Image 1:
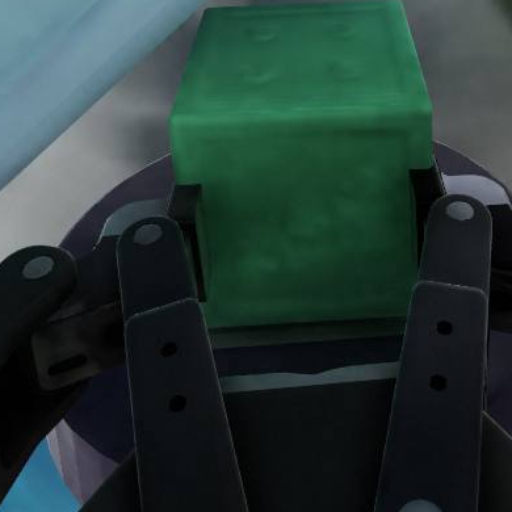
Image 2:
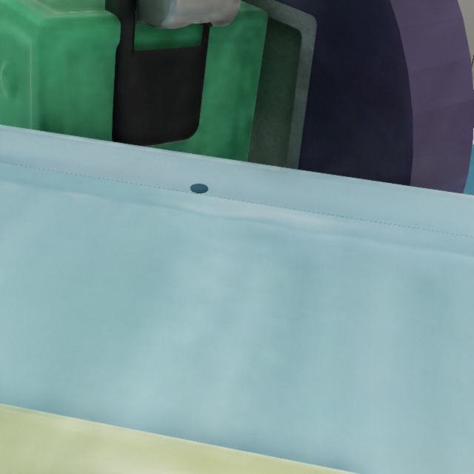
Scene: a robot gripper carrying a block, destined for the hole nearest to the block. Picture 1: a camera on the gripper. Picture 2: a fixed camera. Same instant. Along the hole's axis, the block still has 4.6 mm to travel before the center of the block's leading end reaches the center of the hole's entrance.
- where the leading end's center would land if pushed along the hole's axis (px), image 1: [315, 252]
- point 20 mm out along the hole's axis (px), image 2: [153, 120]

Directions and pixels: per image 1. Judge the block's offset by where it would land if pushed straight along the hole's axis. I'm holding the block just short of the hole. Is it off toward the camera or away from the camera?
It's off toward the camera.

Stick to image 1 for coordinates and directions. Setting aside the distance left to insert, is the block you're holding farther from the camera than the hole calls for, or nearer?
Nearer
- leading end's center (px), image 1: [314, 237]
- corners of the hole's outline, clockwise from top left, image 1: [203, 187], [389, 174], [414, 319], [165, 337]

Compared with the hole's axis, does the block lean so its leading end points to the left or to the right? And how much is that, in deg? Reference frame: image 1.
1° left
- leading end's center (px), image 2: [191, 88]
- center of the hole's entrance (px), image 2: [217, 106]

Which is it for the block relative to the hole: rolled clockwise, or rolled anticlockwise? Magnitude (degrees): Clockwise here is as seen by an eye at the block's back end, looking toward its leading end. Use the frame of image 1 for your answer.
0°

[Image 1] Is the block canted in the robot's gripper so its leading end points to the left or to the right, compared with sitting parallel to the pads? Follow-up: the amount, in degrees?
1° left
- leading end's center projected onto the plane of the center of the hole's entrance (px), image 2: [206, 85]
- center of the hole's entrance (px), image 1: [294, 244]
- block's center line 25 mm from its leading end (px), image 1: [310, 153]

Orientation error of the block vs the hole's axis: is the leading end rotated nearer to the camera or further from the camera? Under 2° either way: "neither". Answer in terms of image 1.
further

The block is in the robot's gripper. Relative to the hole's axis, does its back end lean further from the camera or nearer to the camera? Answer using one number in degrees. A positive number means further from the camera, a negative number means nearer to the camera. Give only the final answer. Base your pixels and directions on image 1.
-4
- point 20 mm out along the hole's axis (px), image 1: [289, 176]
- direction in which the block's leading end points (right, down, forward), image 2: [0.79, -0.21, 0.57]
